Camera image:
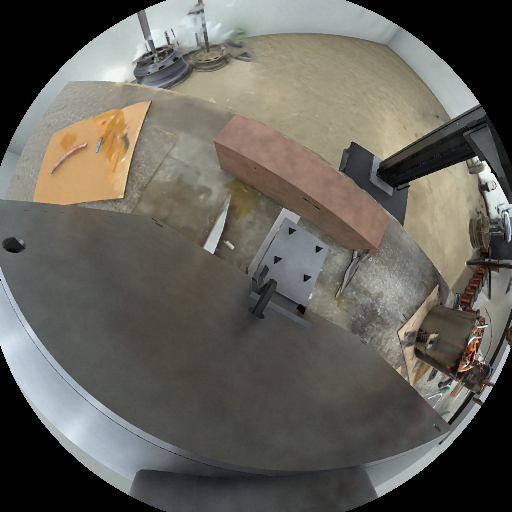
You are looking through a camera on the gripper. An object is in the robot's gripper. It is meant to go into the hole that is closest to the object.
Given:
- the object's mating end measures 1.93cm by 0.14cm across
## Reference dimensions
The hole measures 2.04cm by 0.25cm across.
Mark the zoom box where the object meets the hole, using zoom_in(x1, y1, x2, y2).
zoom_in(250, 150, 350, 250)
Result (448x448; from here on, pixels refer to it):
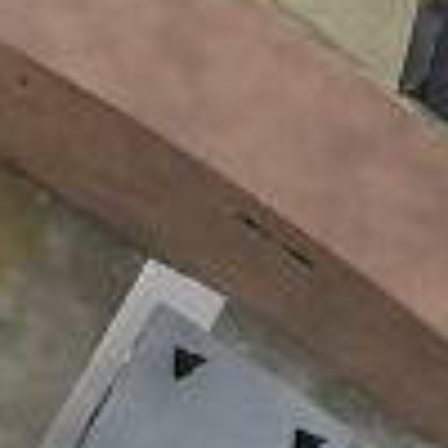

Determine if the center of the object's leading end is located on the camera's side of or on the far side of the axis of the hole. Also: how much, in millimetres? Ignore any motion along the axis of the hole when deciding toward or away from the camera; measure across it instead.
Can't tell exactly from this view: somewhere between 1.0 mm to the camera's side and 10.0 mm to the far side. I'd look again from closer, or from another side.

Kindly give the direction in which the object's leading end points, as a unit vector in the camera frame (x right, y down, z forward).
[0.52, -0.85, -0.02]

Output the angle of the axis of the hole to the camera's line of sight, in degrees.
67°

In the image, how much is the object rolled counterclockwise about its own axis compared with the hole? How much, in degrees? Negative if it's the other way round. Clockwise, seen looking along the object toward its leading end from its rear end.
17

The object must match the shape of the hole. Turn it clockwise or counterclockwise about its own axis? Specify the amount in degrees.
Clockwise, 17°

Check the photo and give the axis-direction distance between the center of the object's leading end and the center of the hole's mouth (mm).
16.7 mm

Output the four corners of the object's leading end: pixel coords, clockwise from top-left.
[151, 256], [227, 297], [226, 299], [151, 258]

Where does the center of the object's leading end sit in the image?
[189, 277]

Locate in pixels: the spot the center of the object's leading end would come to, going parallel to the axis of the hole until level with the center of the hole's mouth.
[226, 215]

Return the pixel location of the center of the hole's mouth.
[275, 240]

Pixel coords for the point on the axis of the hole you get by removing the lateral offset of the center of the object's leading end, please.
[239, 304]
